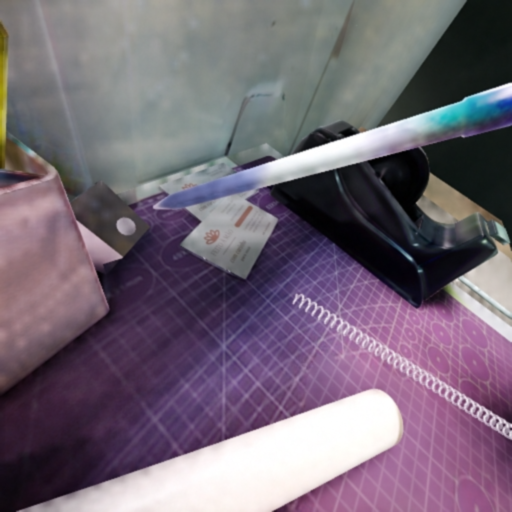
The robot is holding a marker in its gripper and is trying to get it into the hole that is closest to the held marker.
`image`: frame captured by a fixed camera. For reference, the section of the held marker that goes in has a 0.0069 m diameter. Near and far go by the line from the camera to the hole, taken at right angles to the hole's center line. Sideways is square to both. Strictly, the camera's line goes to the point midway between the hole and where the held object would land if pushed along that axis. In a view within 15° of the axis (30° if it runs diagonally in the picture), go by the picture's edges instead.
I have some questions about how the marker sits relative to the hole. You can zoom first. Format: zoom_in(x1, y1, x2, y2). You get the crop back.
zoom_in(80, 150, 210, 280)
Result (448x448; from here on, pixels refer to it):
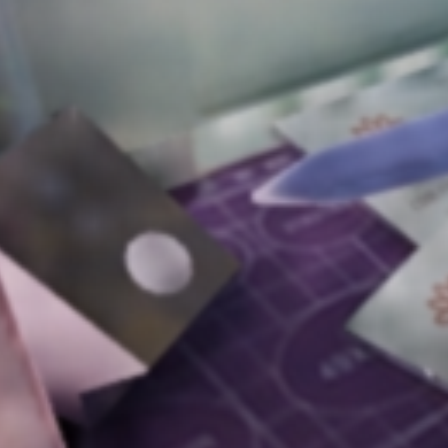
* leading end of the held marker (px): x=256, y=197
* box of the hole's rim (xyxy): [126, 232, 191, 294]
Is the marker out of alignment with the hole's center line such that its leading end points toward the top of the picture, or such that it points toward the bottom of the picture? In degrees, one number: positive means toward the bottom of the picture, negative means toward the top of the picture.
-6
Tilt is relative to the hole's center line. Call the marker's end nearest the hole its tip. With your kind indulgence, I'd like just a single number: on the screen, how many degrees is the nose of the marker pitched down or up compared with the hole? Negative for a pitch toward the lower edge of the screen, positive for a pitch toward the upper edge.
+6°
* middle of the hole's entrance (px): x=160, y=263
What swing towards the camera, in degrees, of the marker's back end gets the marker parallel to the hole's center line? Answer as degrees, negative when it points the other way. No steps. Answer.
1
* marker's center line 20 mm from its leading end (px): x=358, y=168
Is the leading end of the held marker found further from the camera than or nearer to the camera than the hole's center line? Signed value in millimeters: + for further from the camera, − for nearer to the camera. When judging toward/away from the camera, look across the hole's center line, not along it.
-2.5
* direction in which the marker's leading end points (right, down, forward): [-0.86, 0.07, 0.51]
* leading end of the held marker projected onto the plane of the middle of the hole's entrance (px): x=138, y=257
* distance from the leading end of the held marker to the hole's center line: 3.4 mm
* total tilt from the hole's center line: 6°
